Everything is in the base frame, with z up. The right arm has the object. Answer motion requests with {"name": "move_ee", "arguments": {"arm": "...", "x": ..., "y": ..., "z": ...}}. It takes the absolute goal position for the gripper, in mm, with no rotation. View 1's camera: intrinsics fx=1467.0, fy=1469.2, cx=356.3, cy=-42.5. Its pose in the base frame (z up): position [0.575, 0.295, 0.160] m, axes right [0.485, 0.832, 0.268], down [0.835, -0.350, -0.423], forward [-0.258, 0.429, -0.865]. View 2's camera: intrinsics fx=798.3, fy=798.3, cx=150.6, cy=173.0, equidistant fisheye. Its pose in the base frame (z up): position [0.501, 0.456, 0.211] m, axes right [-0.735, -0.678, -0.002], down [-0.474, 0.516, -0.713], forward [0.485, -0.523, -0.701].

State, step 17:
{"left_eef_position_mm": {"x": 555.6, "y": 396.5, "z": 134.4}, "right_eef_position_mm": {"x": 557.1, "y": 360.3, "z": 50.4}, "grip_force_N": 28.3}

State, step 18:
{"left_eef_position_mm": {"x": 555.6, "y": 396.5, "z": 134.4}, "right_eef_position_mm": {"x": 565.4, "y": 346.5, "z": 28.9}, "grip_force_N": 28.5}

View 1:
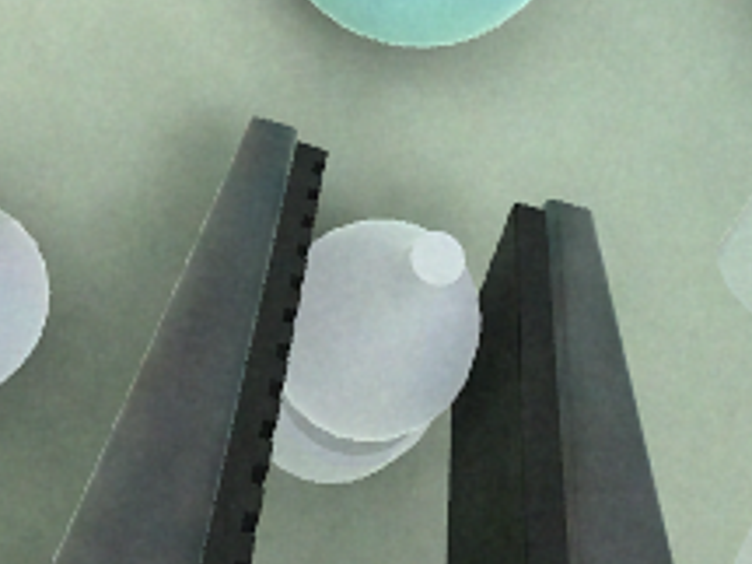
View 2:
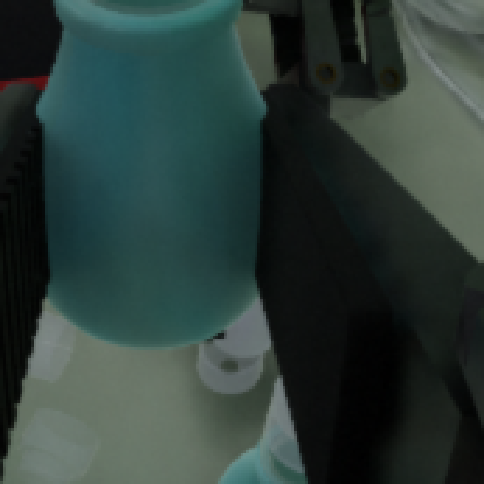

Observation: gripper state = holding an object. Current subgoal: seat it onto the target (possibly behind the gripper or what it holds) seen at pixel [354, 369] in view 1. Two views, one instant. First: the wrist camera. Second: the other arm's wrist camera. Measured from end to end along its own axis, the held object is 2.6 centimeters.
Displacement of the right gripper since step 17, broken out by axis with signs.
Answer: {"x": 8.3, "y": -13.8, "z": -21.5}
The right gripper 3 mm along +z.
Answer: {"name": "move_ee", "arguments": {"arm": "right", "x": 565.4, "y": 346.5, "z": 31.9}}
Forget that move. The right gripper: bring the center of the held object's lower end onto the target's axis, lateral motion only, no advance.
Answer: {"name": "move_ee", "arguments": {"arm": "right", "x": 567.2, "y": 347.6, "z": 28.9}}
